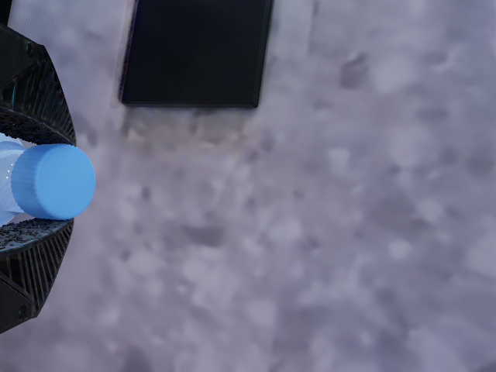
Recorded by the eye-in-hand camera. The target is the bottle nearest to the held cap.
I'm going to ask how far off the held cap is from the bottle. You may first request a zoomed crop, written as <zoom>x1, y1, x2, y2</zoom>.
<zoom>0, 110, 120, 230</zoom>
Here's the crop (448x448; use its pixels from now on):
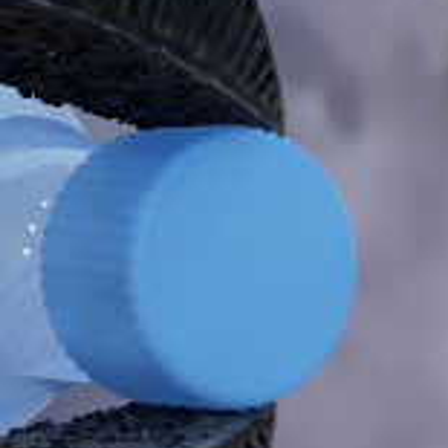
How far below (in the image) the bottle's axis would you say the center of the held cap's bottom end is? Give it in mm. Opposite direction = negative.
-0.8
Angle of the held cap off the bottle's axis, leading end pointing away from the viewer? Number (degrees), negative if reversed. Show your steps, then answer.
If it were straight, the held cap would be seen about 42° from end-on
It's seen about 38° from end-on
Its rear end leans 42 - 38 = 4° toward the viewer, so its leading end points away from the viewer
Final answer: 4
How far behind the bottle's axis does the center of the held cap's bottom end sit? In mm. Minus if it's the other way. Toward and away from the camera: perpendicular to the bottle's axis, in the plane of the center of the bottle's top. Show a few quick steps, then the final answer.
Leading end at (165, 266), bottle at (93, 266)
Gap along the axis ≈ 5.0 mm
Pushed straight on, it lands at (133, 263)
Its miss has a component of 39.3 px away from the viewer
Scale that way ≈ 7.68 px/mm
Offset = 39.3 / 7.68 = 5.1 mm
Final answer: 5.1
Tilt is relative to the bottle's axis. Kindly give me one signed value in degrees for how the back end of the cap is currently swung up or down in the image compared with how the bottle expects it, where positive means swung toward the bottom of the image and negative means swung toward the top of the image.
-3°
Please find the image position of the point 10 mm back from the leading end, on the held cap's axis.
(229, 267)
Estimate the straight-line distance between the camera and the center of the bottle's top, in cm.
20.7 cm
